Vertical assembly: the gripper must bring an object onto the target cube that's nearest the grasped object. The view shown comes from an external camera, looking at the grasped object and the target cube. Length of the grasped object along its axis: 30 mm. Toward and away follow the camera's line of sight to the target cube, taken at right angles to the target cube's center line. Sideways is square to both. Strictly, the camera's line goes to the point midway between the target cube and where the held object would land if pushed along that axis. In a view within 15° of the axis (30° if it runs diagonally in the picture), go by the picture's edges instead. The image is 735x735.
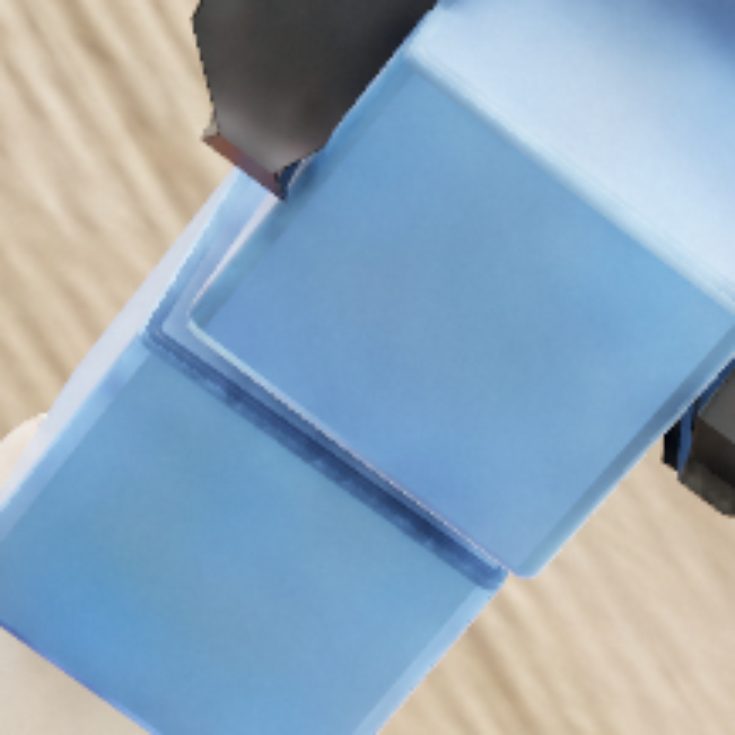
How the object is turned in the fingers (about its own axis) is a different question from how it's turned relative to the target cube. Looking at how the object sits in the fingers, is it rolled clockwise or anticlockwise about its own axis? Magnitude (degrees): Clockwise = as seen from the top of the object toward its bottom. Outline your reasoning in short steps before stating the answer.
Across its bottom, its midline runs from (254, 210) to (599, 472)
Square in the fingers, that would run from (252, 213) to (601, 469)
So it's rolled about 1° clockwise
Answer: Clockwise, 1 degree

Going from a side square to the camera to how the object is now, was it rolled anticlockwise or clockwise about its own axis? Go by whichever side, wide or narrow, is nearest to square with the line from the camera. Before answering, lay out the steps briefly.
Across its bottom, its midline runs from (254, 210) to (599, 472)
Square to the camera, that would run from (262, 201) to (592, 482)
So it's rolled about 5° anticlockwise
Answer: Anticlockwise

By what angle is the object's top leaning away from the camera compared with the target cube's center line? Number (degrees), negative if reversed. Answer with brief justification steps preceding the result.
Bottom at (427, 341)
30 mm back along its center line: (659, 70)
If it were straight, that would be at (660, 57)
The difference has a component of 10.2 px nearer to the camera
At about 8.84 px/mm, that's 10.2 / 8.84 = 1.2 mm
Its top leans asin(1.2 / 30) = 2° that way, so its bottom points further from the camera
Answer: -2

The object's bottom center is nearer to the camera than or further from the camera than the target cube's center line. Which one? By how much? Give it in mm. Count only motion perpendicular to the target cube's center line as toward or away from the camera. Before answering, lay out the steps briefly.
Bottom at (427, 341), target cube at (387, 345)
Gap along the axis ≈ 4.2 mm
Pushed straight on, it lands at (396, 380)
Its miss has a component of 21.2 px nearer to the camera
Scale that way ≈ 9.1 px/mm
Offset = 21.2 / 9.1 = 2.3 mm
Answer: Nearer, 2.3 mm

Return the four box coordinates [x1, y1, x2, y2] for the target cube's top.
[138, 110, 626, 590]

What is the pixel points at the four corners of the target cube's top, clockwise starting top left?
(275, 110), (626, 363), (504, 590), (138, 327)

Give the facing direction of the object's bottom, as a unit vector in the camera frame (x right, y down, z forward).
[-0.53, 0.60, 0.60]

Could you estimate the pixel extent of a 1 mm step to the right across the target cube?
14.8
